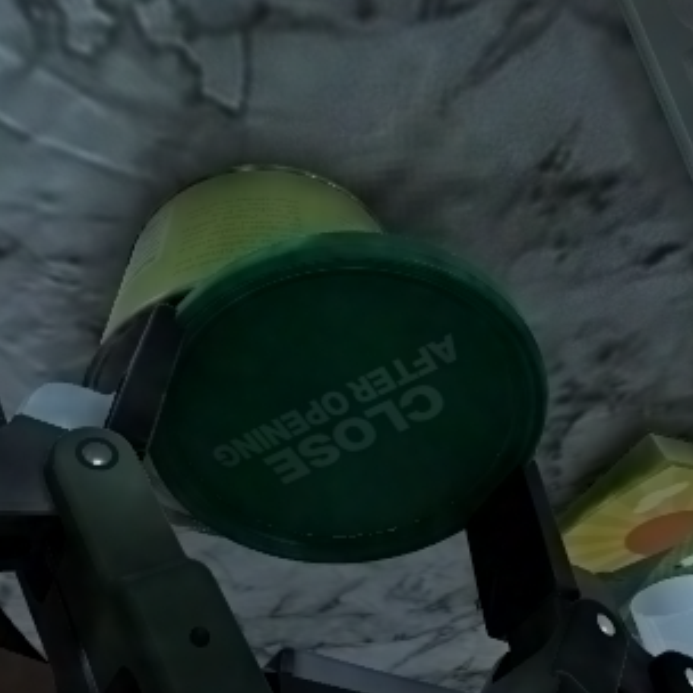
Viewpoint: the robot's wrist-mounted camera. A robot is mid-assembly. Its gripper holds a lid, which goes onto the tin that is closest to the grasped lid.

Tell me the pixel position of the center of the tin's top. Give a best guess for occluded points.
(265, 431)

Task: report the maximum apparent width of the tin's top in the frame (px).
362 px

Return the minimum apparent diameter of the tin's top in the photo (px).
262 px

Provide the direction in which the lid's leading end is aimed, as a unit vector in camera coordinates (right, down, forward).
[-0.04, -0.57, 0.82]

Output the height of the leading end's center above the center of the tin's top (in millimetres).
6.4 mm

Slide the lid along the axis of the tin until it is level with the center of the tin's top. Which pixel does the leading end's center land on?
(342, 394)

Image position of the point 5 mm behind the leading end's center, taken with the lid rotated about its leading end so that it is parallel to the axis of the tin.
(346, 429)

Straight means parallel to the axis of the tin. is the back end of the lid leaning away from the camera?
no

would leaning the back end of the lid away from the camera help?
yes

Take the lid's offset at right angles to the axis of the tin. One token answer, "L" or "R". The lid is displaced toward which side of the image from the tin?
R

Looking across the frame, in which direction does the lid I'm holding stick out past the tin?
To the right.

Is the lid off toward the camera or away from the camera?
toward the camera

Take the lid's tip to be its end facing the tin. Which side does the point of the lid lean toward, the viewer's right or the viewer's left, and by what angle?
The viewer's right, 3°
